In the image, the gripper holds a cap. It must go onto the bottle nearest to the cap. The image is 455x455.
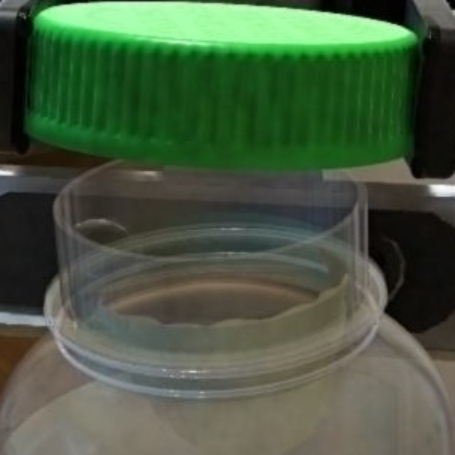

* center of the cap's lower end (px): (218, 133)
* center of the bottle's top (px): (209, 196)
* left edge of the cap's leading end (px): (21, 123)
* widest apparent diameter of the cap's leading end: 396 px
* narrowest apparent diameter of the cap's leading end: 64 px
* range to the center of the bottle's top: 28.9 cm
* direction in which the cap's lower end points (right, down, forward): [-0.05, 0.96, 0.28]
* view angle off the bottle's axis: 68°
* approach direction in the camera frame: [0.05, 0.89, 0.46]
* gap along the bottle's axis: 13.9 mm
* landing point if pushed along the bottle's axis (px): (222, 218)
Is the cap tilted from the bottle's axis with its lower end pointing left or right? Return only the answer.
left
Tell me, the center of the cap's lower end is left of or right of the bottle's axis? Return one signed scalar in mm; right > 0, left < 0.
1.8
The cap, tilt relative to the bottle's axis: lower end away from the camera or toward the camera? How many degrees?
11° toward
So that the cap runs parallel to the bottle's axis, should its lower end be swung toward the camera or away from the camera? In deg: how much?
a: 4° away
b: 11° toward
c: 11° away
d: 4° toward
c
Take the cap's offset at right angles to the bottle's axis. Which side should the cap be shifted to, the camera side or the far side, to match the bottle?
The far side, 9.3 mm.
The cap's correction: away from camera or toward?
Away from the camera.
